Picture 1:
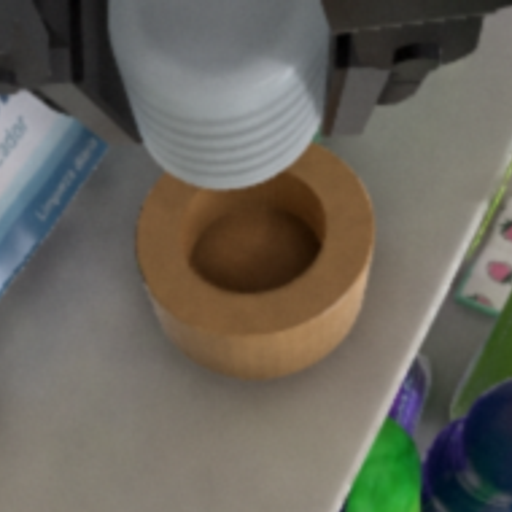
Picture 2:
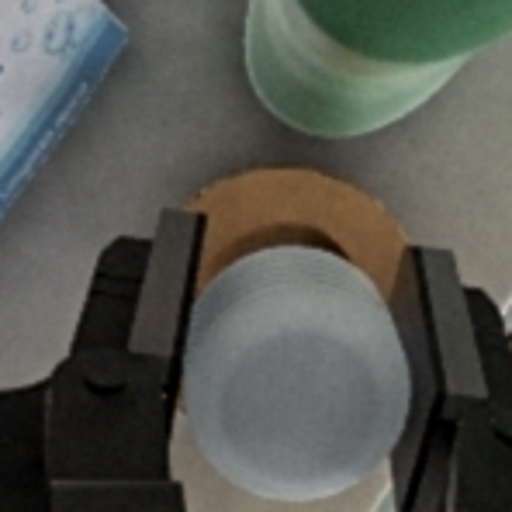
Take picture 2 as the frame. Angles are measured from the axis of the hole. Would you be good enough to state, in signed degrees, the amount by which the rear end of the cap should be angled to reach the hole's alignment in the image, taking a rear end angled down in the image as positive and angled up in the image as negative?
-12°

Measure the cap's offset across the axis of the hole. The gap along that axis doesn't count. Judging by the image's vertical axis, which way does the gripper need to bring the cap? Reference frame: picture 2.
Up

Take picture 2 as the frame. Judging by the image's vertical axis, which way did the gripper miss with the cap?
Down

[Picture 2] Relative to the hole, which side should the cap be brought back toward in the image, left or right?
Right
